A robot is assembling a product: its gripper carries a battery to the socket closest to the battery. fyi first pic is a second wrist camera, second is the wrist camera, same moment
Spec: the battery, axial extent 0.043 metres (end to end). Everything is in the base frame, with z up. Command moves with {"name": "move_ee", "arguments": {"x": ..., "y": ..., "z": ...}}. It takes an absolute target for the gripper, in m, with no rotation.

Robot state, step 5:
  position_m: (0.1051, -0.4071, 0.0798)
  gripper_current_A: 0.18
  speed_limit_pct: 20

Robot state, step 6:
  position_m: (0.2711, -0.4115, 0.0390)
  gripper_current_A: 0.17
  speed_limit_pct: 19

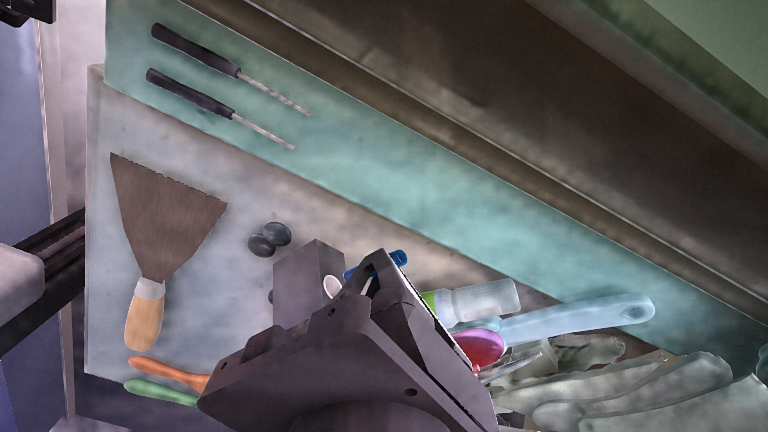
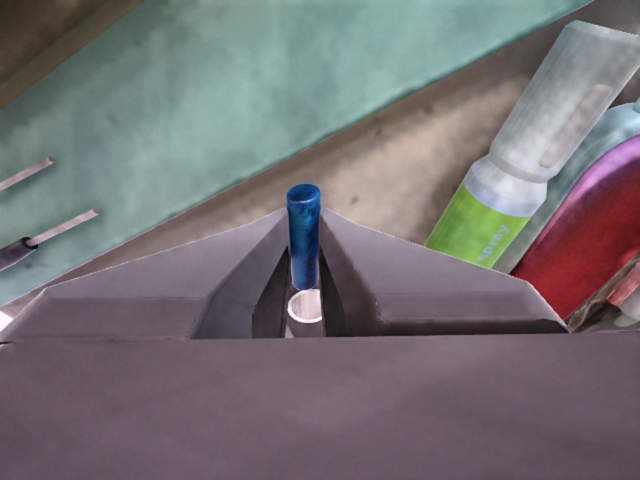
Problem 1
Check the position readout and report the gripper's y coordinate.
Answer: -0.4115
